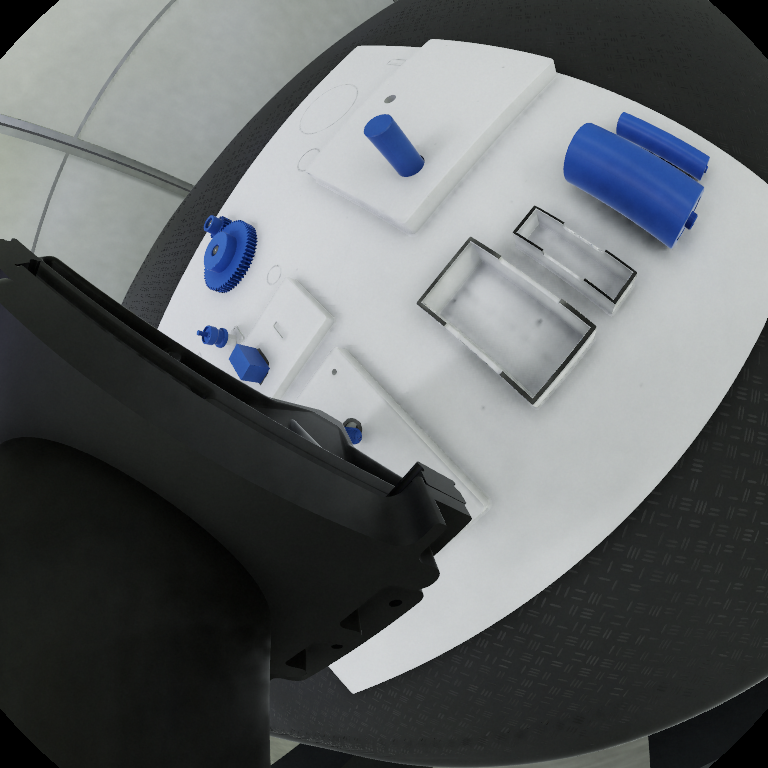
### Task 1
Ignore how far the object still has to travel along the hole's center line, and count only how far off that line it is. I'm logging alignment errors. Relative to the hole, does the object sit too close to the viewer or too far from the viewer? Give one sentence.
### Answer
It sits too close to the viewer.

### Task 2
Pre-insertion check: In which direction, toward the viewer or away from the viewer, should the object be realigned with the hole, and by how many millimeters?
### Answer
Away from the viewer, 4.1 mm

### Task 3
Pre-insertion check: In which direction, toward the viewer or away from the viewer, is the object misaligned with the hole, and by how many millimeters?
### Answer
Toward the viewer, 4.1 mm

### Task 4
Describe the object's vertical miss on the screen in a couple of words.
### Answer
Too far down

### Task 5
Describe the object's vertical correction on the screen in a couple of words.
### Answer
Move it up
